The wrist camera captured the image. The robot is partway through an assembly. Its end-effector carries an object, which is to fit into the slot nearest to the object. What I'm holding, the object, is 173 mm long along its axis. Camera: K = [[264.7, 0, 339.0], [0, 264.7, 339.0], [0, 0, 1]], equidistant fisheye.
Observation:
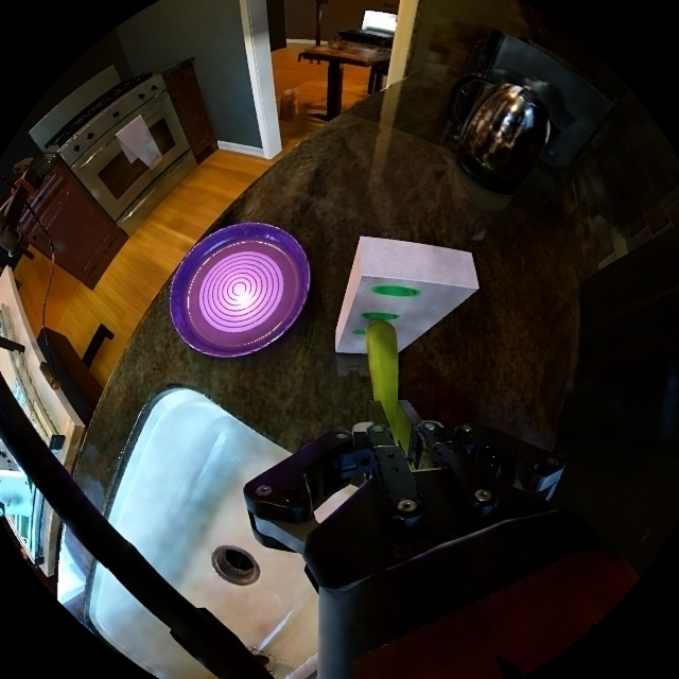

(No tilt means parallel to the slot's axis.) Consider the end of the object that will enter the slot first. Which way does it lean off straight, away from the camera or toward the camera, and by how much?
Away from the camera, 6°

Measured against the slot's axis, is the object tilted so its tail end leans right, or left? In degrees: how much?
Right, 3°

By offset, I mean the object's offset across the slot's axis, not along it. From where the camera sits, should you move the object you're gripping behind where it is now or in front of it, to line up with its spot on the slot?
In front

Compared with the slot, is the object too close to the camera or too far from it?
Too far

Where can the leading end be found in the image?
(380, 320)

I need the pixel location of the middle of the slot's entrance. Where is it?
(380, 316)

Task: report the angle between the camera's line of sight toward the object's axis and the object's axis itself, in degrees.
64°

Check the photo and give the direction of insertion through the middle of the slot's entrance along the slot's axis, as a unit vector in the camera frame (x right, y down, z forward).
[0.02, -0.96, 0.28]

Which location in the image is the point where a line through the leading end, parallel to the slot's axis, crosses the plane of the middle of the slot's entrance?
(380, 319)
